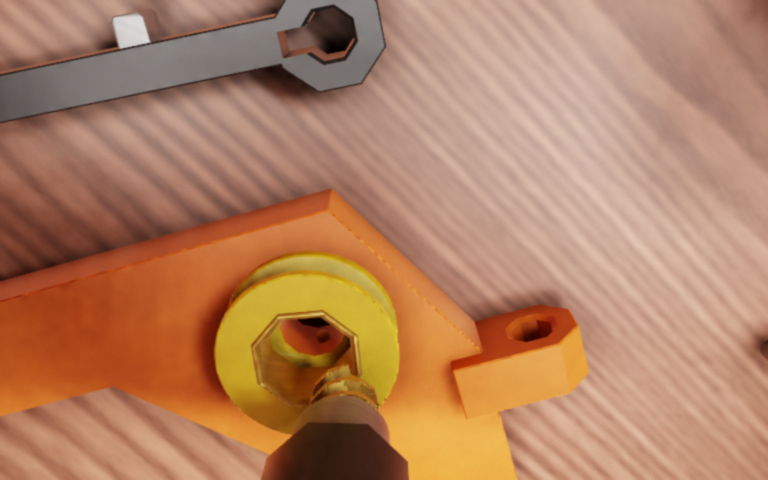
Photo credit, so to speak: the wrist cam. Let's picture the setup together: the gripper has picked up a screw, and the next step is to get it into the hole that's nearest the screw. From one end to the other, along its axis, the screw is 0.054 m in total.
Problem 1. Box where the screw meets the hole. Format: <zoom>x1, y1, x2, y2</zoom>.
<zoom>150, 170, 460, 480</zoom>
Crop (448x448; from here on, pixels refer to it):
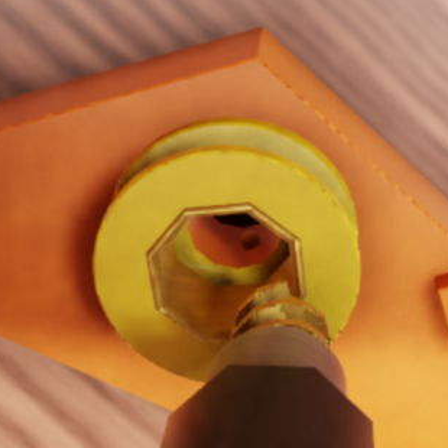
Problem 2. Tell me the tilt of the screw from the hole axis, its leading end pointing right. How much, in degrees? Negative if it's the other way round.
1
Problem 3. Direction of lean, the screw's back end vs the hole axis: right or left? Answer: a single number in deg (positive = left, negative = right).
1
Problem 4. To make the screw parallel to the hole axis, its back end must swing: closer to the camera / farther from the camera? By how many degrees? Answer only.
4° farther
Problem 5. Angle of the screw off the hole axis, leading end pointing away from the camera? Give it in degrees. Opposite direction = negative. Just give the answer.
4
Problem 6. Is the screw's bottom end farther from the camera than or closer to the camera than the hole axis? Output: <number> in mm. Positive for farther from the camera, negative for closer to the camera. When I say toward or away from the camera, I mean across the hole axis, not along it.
4.7
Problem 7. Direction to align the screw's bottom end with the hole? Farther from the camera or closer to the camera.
closer
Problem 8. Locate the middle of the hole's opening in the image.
[226, 275]
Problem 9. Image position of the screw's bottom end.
[282, 321]
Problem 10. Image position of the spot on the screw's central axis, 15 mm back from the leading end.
[276, 385]
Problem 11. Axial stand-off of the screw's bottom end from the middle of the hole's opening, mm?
2.0 mm
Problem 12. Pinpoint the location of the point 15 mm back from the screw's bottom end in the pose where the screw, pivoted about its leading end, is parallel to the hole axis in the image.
[278, 394]
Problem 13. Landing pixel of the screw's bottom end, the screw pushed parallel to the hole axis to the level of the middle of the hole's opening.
[282, 313]
